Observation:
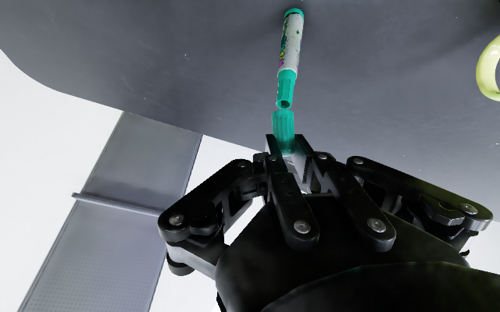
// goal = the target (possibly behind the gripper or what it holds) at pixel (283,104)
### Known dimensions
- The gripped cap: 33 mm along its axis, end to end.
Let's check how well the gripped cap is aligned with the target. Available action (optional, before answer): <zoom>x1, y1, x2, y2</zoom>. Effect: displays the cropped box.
<zoom>230, 90, 330, 190</zoom>
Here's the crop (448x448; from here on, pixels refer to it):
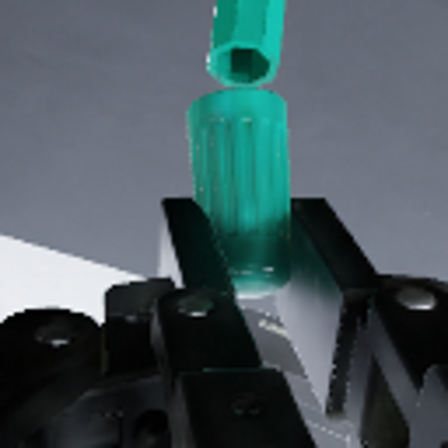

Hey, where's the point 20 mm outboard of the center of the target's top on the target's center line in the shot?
(231, 157)

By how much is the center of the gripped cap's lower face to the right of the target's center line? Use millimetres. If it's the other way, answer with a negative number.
-0.3

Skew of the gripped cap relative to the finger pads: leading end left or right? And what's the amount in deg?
1° right

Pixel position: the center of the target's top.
(242, 65)

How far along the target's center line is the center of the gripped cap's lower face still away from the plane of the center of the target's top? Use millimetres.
9.0 mm

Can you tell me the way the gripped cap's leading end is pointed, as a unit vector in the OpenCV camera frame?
[-0.02, -0.97, 0.25]

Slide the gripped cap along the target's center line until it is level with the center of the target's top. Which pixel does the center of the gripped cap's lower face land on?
(240, 69)

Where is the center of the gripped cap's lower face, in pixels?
(235, 109)

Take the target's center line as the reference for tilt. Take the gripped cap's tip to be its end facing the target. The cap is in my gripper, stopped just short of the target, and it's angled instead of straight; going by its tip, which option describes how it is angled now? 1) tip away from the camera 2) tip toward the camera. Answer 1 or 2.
2

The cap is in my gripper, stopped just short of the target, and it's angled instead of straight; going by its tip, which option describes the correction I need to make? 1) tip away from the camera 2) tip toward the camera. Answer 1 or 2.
1

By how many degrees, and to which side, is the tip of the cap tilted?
9° to the left

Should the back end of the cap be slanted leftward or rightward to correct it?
It should be slanted leftward.

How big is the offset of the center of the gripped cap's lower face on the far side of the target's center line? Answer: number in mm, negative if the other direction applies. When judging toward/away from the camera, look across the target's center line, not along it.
0.9

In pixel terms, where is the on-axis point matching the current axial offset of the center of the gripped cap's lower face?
(237, 106)
